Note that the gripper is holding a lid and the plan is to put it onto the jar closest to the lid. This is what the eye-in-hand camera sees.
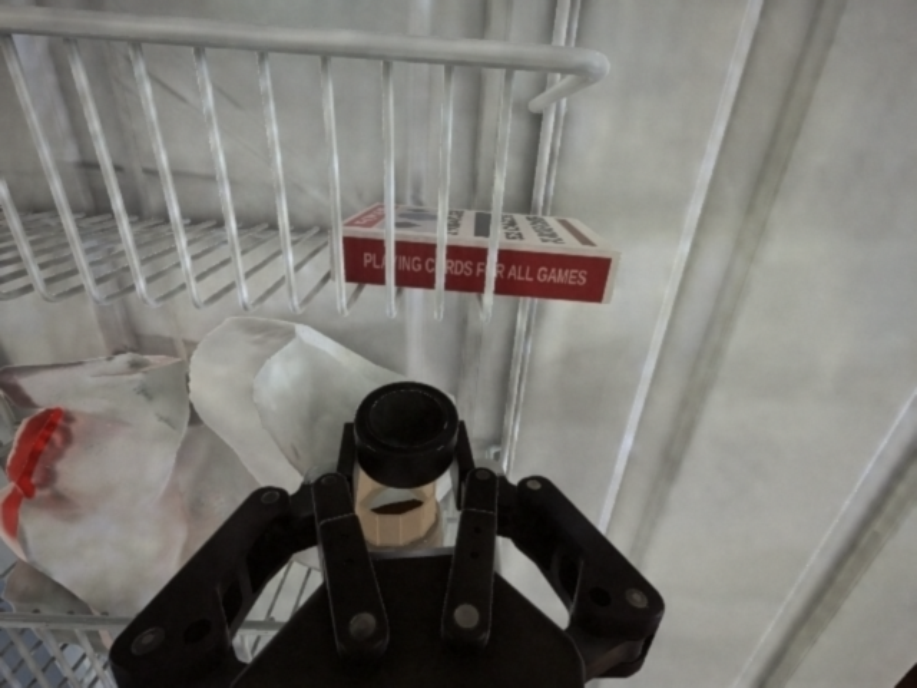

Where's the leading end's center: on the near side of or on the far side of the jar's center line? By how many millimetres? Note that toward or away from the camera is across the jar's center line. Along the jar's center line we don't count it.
far side, 9.6 mm
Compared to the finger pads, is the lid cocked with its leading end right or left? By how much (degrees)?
right, 1°
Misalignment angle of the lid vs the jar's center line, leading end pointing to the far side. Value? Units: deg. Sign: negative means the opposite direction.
12
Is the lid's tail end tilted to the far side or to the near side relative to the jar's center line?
near side
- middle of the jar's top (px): (394,483)
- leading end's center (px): (406,446)
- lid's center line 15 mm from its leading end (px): (407,423)
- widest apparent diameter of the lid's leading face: 99 px
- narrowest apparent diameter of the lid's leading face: 78 px
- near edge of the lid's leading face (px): (406,489)
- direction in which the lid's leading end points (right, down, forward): [-0.09, 0.80, 0.59]
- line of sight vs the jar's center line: 47°
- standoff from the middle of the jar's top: 12.2 mm
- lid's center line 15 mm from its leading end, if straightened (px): (406,418)
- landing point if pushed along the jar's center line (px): (406,468)
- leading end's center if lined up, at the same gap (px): (394,461)
